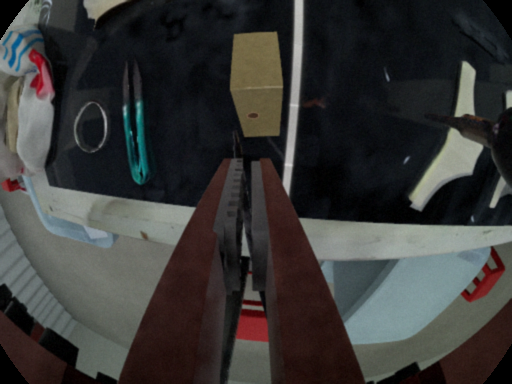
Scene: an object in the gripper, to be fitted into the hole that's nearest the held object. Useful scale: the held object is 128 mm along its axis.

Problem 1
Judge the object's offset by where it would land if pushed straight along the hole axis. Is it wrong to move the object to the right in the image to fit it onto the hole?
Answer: No
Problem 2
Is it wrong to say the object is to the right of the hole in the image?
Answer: Yes
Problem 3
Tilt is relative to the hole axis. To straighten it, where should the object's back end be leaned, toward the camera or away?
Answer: It should be leaned away from the camera.
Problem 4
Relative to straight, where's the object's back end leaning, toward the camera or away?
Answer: It's leaning toward the camera.
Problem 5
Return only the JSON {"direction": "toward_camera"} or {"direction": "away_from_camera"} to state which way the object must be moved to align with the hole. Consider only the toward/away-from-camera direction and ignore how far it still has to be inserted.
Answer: {"direction": "toward_camera"}
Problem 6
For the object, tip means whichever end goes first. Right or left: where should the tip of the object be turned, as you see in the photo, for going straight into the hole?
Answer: right
